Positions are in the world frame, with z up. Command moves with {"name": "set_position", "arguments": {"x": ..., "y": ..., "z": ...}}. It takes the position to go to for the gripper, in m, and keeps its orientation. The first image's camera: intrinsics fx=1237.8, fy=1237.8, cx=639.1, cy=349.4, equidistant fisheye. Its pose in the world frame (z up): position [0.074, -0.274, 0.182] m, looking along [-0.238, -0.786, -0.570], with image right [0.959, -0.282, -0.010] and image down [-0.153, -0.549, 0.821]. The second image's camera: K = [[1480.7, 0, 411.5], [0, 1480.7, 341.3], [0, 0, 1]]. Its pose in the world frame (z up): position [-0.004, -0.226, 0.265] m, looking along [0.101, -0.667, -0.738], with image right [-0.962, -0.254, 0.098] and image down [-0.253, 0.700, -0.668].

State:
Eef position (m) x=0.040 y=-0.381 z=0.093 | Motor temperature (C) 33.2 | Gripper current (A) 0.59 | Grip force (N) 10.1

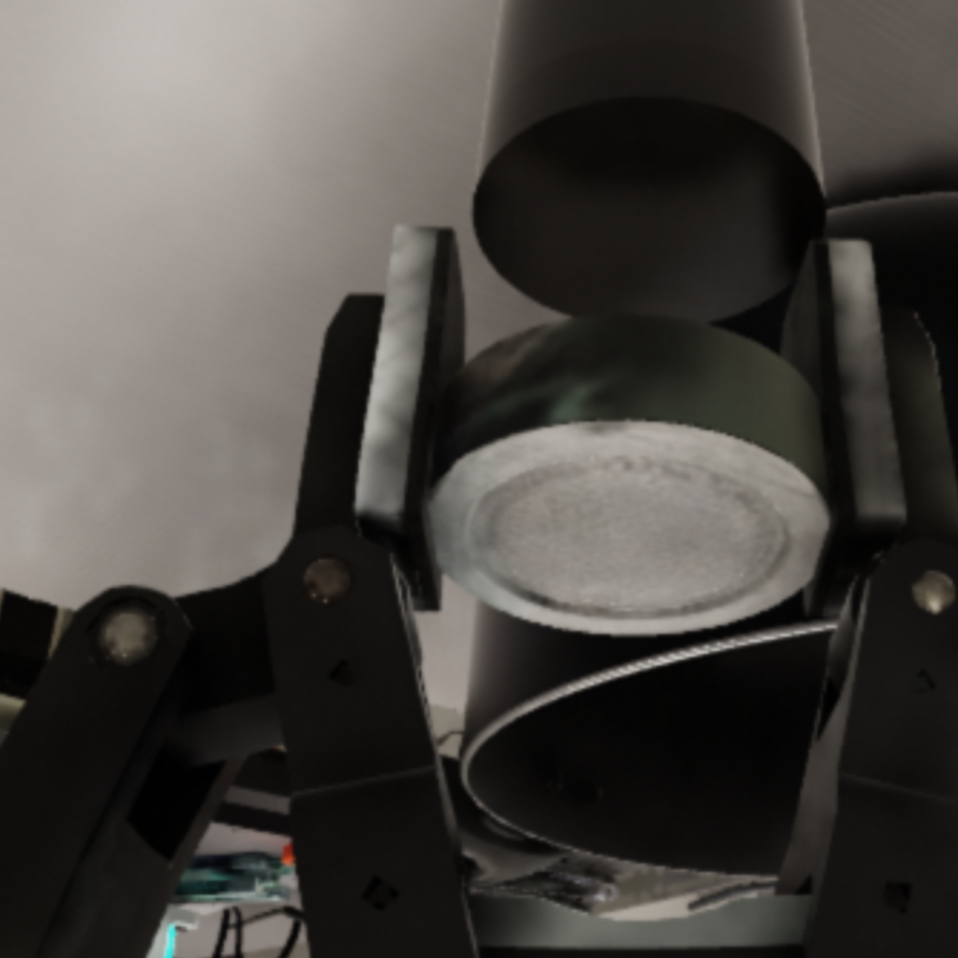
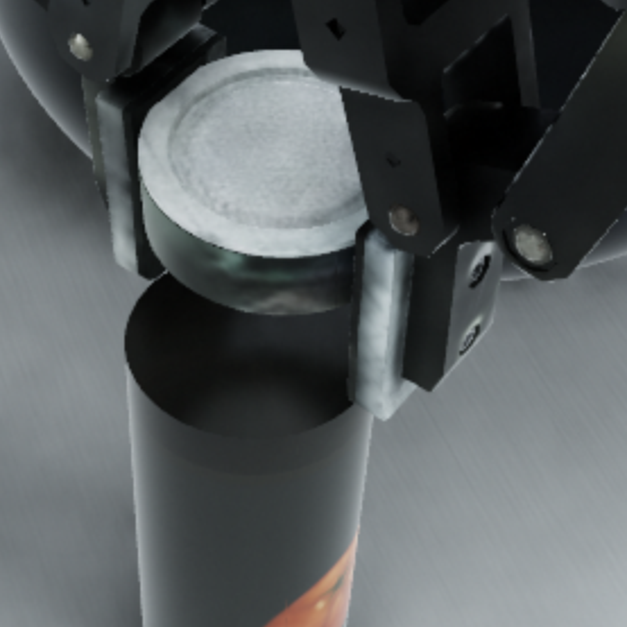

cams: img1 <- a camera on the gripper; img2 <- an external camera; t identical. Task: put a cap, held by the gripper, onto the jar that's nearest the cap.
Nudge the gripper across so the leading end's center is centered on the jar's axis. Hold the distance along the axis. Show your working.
Now at x=0.040 y=-0.381 z=0.093
Move by x=0.003 y=0.003 z=0.000
x: 0.040 + 0.003 = 0.043
y: -0.381 + 0.003 = -0.378
z: 0.093 + 0.000 = 0.093
Answer: {"name": "set_position", "arguments": {"x": 0.043, "y": -0.378, "z": 0.093}}
